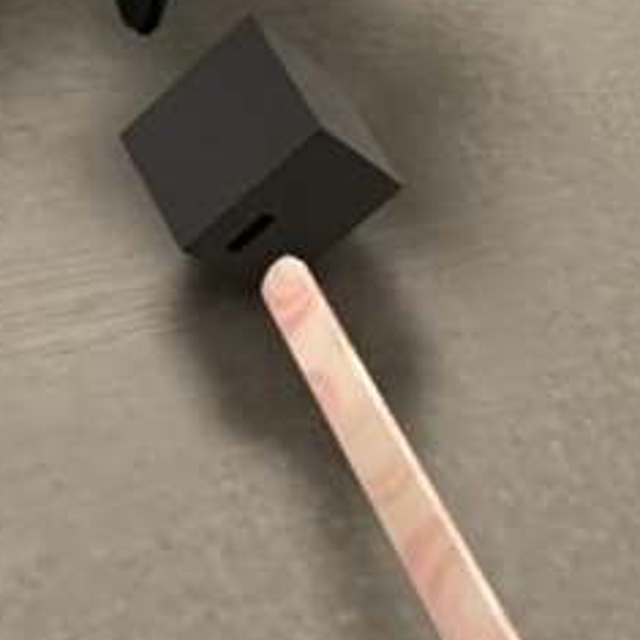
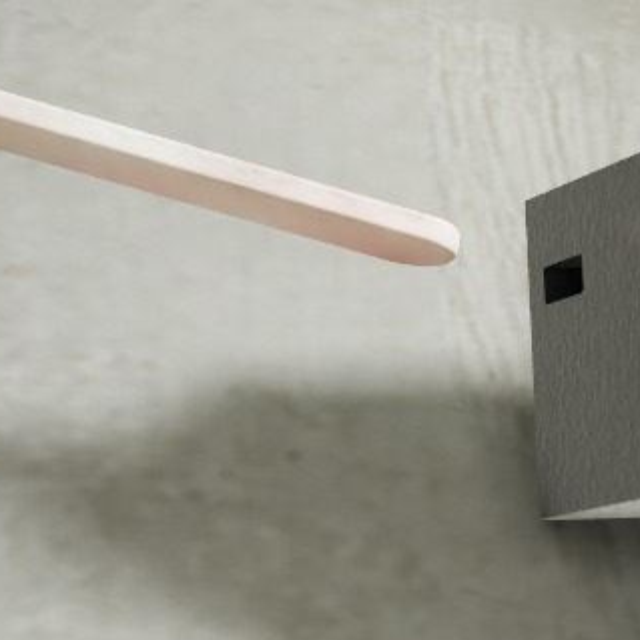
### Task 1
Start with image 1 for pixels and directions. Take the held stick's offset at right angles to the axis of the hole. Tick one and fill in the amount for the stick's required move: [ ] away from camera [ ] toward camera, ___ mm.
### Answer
Away from camera, 4.7 mm
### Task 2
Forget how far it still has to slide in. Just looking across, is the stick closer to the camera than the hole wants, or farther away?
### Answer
closer
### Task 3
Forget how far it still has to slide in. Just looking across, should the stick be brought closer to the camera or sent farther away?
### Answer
farther away
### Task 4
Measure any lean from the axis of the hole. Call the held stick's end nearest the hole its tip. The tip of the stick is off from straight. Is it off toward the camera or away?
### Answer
away
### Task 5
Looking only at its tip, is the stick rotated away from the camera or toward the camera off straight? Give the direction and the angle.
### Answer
Away from the camera, 16°
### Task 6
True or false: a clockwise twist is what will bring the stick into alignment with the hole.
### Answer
True
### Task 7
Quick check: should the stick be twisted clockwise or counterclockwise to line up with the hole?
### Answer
clockwise
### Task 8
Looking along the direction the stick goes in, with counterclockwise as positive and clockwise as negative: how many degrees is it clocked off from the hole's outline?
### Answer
5°
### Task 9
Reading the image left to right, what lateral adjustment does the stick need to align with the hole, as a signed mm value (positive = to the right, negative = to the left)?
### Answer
-1.7 mm
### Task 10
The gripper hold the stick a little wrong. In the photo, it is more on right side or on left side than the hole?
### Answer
Right side
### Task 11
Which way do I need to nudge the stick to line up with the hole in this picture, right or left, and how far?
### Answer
Left, 1.7 mm
